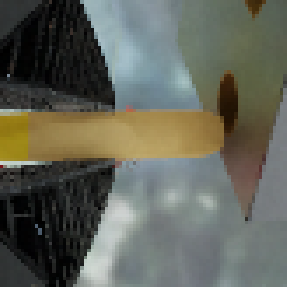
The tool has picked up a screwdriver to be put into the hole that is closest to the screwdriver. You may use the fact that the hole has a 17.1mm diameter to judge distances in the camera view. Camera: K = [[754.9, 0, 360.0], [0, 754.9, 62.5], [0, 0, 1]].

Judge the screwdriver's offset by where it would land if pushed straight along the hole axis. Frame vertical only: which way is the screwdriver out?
Toward the bottom
